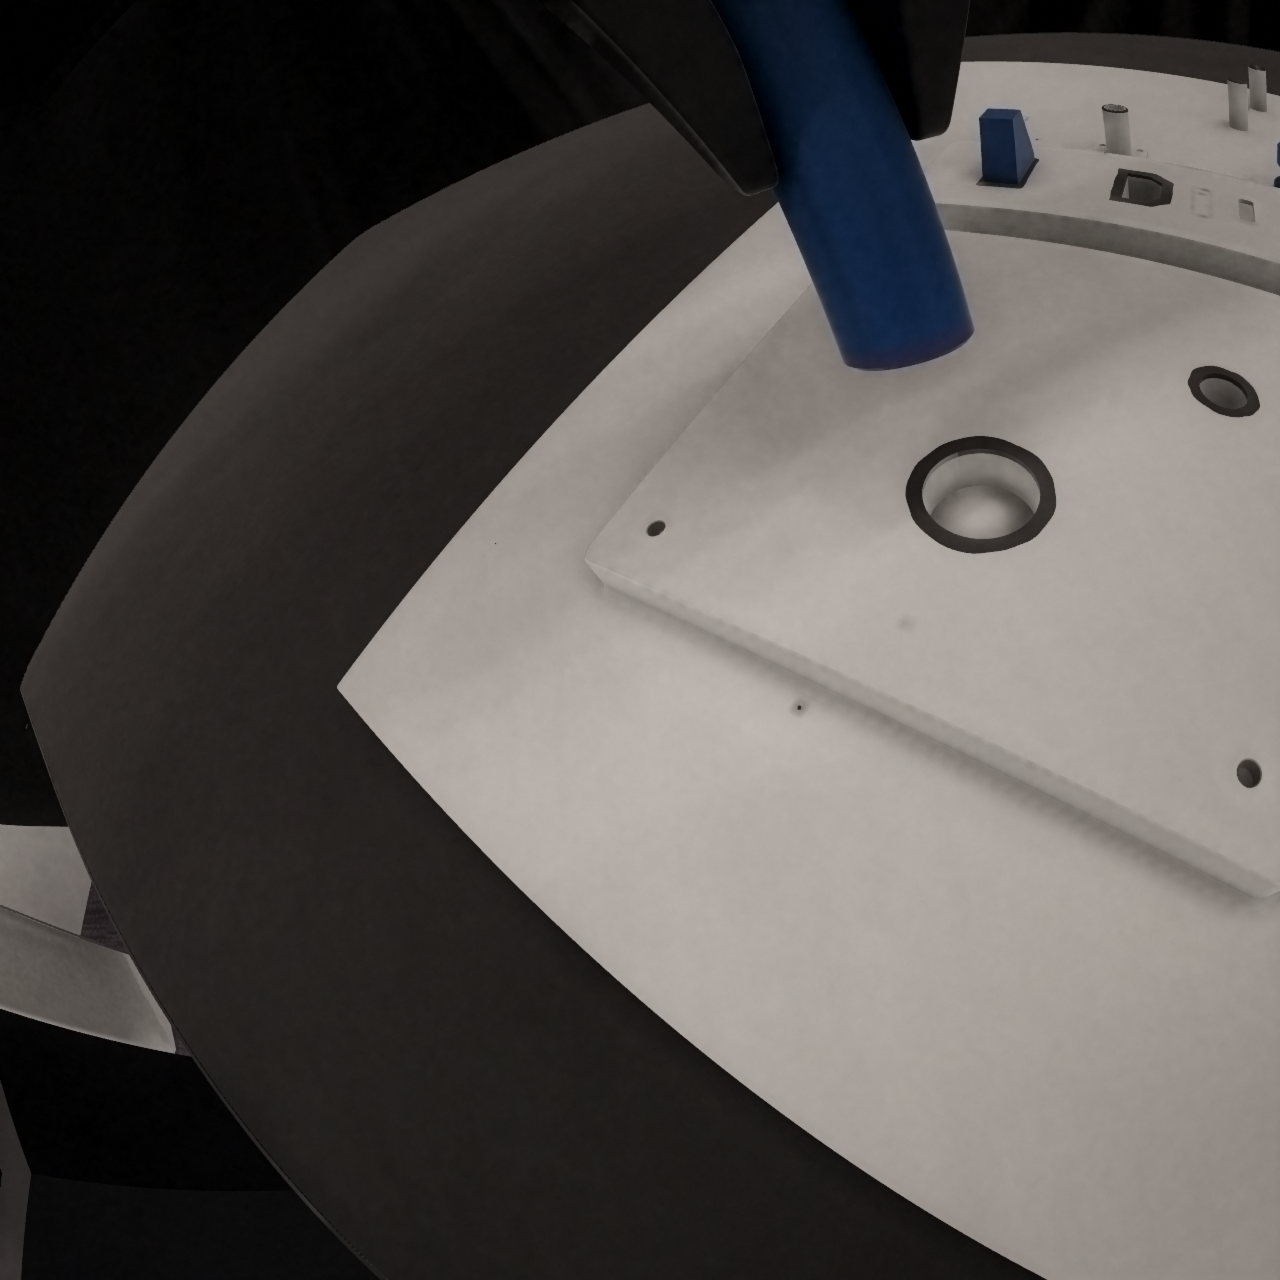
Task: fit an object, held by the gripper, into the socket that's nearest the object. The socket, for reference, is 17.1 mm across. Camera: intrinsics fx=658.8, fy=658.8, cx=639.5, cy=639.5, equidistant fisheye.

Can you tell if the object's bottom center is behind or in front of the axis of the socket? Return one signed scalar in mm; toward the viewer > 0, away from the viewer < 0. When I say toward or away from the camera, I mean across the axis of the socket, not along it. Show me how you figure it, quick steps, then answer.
Bottom at [909, 346], socket at [981, 491]
Gap along the axis ≈ 25.1 mm
Pushed straight in, it lands at [934, 492]
Its miss has a component of 2.2 px away from the viewer
Scale that way ≈ 5.21 px/mm
Offset = 2.2 / 5.21 = 0.4 mm
Final answer: -0.4
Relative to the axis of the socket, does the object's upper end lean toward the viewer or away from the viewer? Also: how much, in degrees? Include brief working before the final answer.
If it were straight, the object would be seen about 56° from end-on
It's seen about 74° from end-on
Its upper end leans 74 - 56 = 18° away from the viewer, so its bottom points toward the viewer
Final answer: 18 degrees away
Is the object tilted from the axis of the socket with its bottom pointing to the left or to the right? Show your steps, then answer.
Bottom at [909, 346]
30 mm back along its center line: [811, 100]
If it were straight, that would be at [841, 98]
The difference has a component of 35.5 px to the left
At about 9.91 px/mm, that's 35.5 / 9.91 = 3.6 mm
Its upper end leans asin(3.6 / 30) = 7° that way, so its bottom points to the right
Final answer: right
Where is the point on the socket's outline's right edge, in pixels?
[1040, 488]
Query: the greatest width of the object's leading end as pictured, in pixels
135
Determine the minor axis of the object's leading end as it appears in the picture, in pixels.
38
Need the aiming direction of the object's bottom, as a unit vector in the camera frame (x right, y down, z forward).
[0.43, 0.74, 0.51]
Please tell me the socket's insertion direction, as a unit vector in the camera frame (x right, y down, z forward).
[0.42, 0.51, 0.75]
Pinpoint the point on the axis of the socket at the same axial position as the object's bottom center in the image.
[966, 342]
